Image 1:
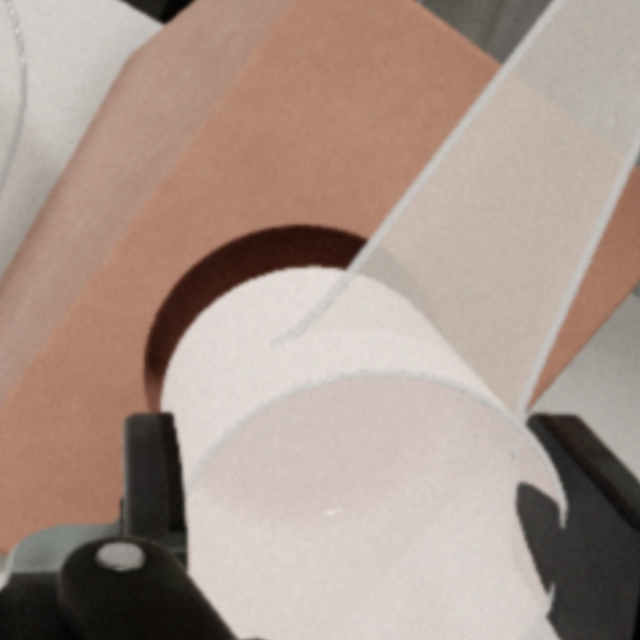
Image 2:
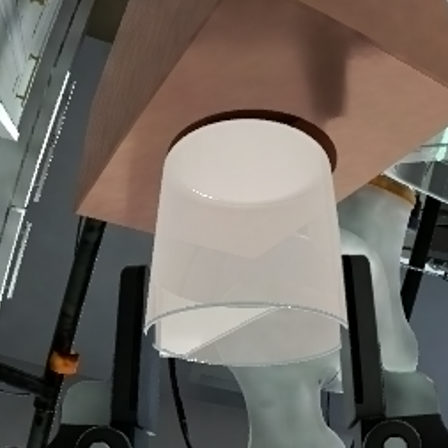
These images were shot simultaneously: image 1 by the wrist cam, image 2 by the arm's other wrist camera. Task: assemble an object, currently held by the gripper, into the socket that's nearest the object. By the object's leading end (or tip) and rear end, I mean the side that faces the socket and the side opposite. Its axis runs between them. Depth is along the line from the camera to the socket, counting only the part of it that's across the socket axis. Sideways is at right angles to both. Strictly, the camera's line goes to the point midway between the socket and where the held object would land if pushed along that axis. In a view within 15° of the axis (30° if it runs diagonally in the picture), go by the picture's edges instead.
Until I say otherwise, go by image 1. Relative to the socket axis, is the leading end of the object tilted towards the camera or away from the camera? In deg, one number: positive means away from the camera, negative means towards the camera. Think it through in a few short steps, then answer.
If it were straight, the object would be seen about 25° from end-on
It's seen about 25° from end-on
Its rear end leans 25 - 25 = 0°
=> 0
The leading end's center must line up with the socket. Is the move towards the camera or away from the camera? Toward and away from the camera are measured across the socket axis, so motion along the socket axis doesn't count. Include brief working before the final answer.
Image 1: leading end at (302, 397), socket at (293, 369)
Image 2: leading end at (247, 165), socket at (252, 163)
Let g be the gap along the axis, d the offset away from image 1's camera, and s the offset to the right in image 1
s ≈ -0.4 mm
In image 1 it looks 4.5 mm out along the axis: 0.4 g + 0.92 d = 4.5
In image 2 it looks 0.6 mm out along the axis: 0.83 g - 0.5 d + 0.25 s = 0.6
Solving: g = 3.0 mm, d = 3.6 mm
=> Towards
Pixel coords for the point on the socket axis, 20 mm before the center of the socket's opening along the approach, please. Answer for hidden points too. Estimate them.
(315, 422)
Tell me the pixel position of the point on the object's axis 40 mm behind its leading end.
(354, 523)
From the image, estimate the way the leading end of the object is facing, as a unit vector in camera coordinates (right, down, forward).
[0.00, -0.34, 0.94]
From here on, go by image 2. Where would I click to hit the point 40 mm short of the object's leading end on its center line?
(247, 307)
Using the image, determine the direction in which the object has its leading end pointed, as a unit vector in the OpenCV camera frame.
[0.02, -0.90, 0.43]
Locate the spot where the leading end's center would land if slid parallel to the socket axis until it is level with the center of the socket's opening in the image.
(247, 156)
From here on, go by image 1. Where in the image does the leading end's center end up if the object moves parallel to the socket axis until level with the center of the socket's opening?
(299, 390)
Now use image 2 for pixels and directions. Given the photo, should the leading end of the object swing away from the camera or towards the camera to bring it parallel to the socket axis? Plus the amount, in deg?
0°
